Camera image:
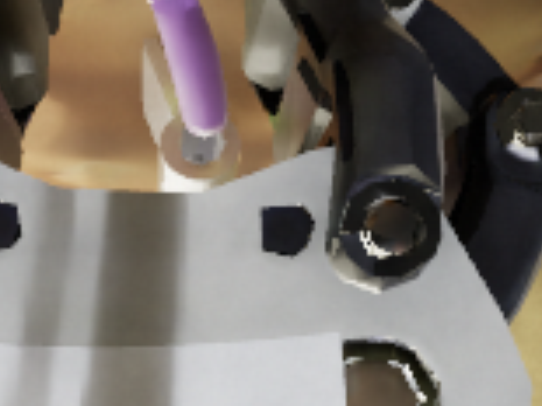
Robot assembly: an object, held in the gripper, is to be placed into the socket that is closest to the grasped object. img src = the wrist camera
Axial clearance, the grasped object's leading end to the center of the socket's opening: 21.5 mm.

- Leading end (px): [205, 117]
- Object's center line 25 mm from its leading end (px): [197, 72]

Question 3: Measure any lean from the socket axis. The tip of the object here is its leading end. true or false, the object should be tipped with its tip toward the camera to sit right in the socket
true

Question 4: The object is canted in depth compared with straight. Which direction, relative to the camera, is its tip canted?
Away from the camera

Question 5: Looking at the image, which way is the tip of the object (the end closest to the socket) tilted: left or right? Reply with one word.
right
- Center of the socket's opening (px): [200, 143]
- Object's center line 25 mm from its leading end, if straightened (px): [211, 69]
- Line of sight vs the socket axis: 27.2°
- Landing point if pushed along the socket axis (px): [201, 151]

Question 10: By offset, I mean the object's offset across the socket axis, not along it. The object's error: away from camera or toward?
Toward the camera.

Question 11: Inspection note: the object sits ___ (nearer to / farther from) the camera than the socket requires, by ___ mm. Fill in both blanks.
Nearer to, 2.6 mm
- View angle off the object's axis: 27.6°
